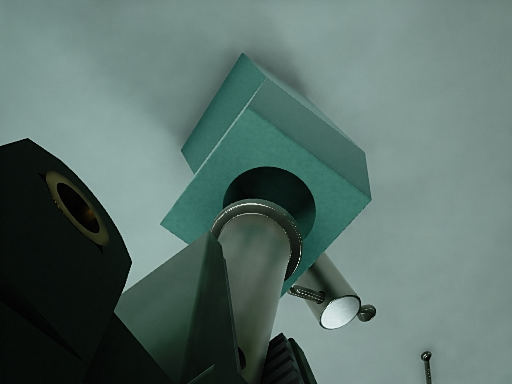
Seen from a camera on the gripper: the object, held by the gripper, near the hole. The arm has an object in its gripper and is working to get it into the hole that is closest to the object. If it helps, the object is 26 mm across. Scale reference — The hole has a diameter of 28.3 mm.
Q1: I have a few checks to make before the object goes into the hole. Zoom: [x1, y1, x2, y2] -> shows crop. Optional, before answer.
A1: [120, 100, 380, 360]
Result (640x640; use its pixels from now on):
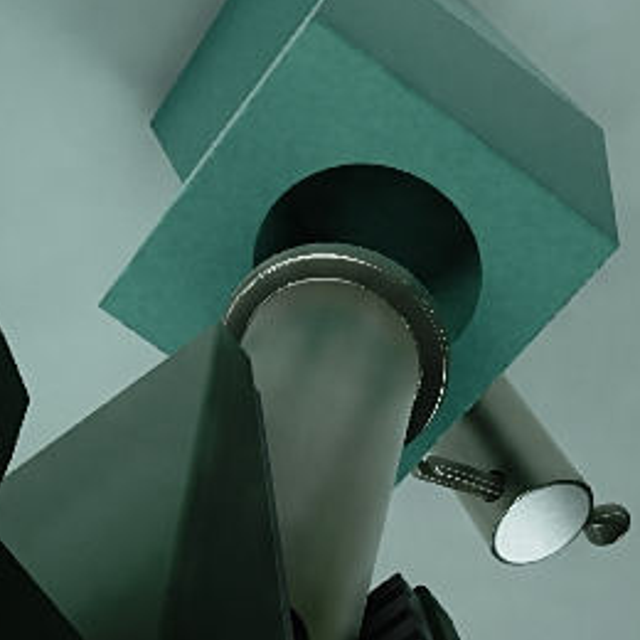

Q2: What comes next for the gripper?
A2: Shift the object 0.9 mm to the right and 2.5 mm toward the viewer. Then guide it straight in.

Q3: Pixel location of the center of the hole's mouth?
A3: (366, 272)

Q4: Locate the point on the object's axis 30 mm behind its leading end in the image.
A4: (283, 489)

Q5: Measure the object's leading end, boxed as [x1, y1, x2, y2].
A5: [222, 241, 451, 451]

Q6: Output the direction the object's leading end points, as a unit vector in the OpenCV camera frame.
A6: [0.16, -0.35, 0.92]

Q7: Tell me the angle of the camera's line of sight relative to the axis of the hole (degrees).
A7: 24.6°

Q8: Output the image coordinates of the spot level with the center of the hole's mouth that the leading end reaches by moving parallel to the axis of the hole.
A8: (354, 288)

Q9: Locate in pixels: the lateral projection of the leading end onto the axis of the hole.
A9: (348, 332)
